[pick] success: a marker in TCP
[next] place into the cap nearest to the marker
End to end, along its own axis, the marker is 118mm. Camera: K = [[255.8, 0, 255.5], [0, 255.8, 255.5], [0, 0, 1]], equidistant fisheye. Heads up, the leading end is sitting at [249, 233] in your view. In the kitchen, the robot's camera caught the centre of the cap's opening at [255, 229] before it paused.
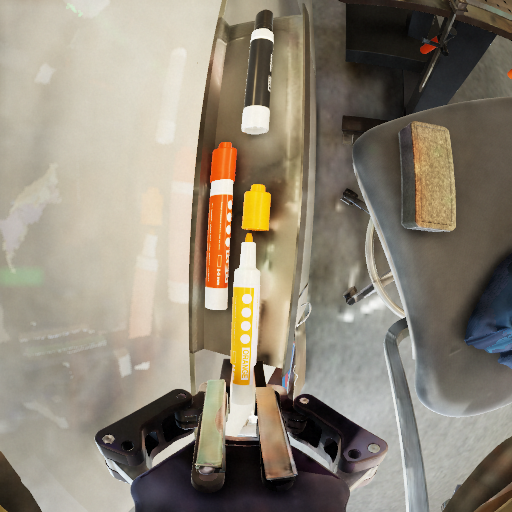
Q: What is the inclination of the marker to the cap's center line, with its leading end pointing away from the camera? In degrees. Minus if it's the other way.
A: 9

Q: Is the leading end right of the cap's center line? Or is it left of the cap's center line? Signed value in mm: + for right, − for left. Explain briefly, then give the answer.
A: Leading end at [249, 233], cap at [255, 229]
Gap along the axis ≈ 3.0 mm
Pushed straight in, it lands at [249, 229]
Its miss has a component of 5.5 px left
Scale that way ≈ 1.5 px/mm
Offset = 5.5 / 1.5 = 3.7 mm
=> -3.7

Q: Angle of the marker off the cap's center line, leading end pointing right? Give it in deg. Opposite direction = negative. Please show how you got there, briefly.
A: Leading end at [249, 233]
50 mm back along its center line: [246, 309]
If it were straight, that would be at [244, 307]
The difference has a component of 2.0 px right
At about 1.5 px/mm, that's 2.0 / 1.5 = 1.3 mm
Its tail end leans asin(1.3 / 50) = 1° that way, so its leading end points left
=> -1

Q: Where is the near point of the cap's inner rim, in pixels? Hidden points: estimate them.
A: [255, 228]

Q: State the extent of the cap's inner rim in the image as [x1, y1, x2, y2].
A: [244, 228, 265, 230]

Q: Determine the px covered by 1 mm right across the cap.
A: 1.5

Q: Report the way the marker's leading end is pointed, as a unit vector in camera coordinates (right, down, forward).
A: [0.04, -0.99, 0.12]
